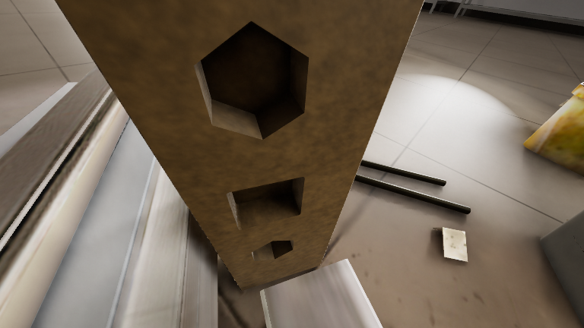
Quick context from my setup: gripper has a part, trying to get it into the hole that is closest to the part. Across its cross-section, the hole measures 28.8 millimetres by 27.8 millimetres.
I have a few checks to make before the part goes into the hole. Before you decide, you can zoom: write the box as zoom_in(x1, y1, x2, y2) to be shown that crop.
zoom_in(130, 48, 410, 328)
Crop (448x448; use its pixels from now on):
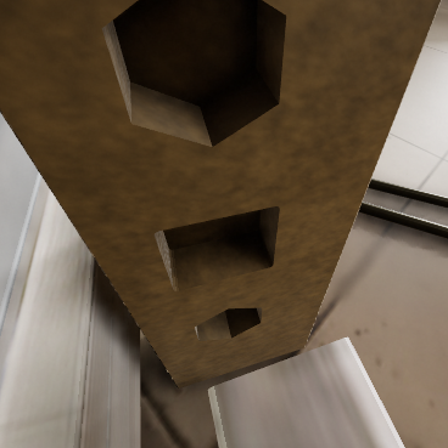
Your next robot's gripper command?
Swing the part's back end 2 degrees to the left, pivoting on its leading end. Move the part 4 mm to the left and 4 mm further from the camera. Then push it straight in.
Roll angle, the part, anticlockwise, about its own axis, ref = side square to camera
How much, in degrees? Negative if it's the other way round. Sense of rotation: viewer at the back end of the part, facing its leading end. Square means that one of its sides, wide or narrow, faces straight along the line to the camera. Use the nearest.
-9
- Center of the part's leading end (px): (276,380)
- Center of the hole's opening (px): (222,252)
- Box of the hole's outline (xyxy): [153, 205, 280, 292]
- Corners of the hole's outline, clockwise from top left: (153,232), (280,205), (273,266), (174,292)
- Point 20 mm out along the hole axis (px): (242,330)
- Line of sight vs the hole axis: 57 degrees
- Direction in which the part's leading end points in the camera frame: [-0.32, -0.68, 0.66]
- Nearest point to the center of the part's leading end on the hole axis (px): (258,392)
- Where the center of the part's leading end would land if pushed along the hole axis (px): (234,238)
